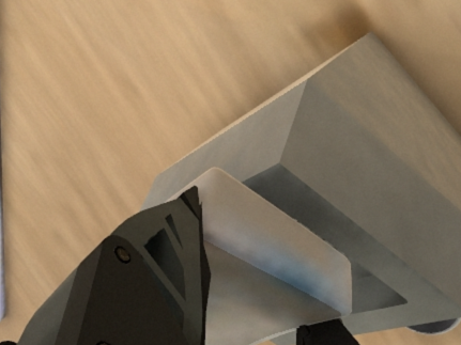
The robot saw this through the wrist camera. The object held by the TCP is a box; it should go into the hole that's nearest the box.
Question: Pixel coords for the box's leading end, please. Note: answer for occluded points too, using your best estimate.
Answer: (215, 256)
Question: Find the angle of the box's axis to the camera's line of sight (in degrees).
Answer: 52°
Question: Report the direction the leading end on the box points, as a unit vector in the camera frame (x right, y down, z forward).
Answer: [0.21, -0.67, 0.71]
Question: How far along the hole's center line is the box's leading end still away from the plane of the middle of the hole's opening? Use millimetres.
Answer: 15 mm
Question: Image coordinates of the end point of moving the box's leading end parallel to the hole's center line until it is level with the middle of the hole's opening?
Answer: (230, 216)
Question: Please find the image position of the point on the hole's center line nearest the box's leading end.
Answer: (272, 318)
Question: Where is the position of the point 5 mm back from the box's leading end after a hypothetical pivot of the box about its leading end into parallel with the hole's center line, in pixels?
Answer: (210, 270)
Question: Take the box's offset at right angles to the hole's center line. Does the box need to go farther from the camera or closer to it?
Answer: Farther from the camera, by 29 mm.
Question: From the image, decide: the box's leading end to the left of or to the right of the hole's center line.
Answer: left
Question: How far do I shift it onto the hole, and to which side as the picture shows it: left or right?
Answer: 23 mm to the right
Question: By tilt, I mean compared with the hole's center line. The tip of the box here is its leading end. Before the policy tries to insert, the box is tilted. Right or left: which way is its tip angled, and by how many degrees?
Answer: Left, 7 degrees
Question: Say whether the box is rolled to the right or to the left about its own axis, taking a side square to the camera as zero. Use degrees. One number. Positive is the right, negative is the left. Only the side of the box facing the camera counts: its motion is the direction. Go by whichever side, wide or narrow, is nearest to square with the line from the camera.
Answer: 32
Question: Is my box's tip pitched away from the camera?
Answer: Yes.
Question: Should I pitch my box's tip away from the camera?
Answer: No.
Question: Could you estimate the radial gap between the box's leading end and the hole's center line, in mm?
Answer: 37 mm
